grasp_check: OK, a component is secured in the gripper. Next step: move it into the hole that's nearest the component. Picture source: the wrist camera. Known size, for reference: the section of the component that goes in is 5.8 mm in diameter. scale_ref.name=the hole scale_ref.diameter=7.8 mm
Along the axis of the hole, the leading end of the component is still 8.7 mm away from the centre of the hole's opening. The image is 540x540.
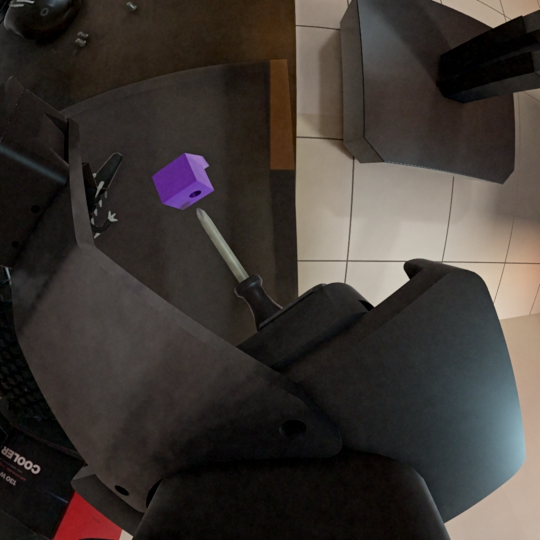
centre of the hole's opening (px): (195, 194)
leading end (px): (197, 208)
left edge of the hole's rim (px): (189, 197)
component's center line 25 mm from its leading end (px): (219, 241)
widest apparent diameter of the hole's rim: 13 px
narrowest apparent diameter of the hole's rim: 5 px
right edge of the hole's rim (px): (201, 191)
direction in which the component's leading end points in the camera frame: [-0.56, -0.80, 0.20]
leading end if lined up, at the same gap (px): (200, 206)
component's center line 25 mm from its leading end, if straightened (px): (215, 246)
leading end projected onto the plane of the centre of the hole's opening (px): (192, 196)

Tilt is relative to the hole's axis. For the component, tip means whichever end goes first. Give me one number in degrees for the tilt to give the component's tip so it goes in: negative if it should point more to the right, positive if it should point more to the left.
-7°

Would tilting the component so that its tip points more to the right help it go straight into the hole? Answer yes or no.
yes

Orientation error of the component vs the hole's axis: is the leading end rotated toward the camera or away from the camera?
away

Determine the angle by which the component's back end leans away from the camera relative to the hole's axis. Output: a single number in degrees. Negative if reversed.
-10
